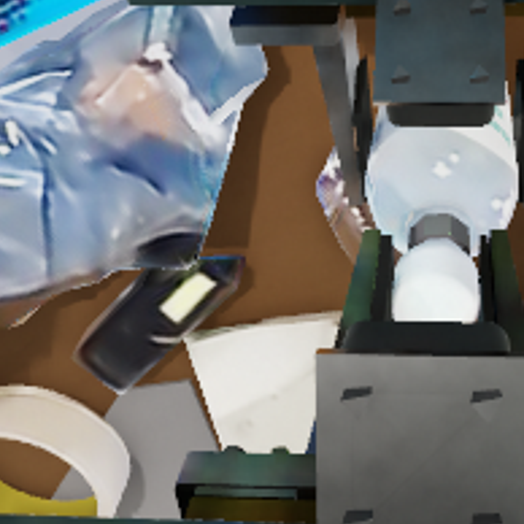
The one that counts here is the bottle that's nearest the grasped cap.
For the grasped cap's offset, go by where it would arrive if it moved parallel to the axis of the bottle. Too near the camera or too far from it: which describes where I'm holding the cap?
Too far from it.
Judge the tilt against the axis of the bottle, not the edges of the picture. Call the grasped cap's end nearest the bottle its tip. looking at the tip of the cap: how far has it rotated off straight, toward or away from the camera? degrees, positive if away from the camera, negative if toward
+8°
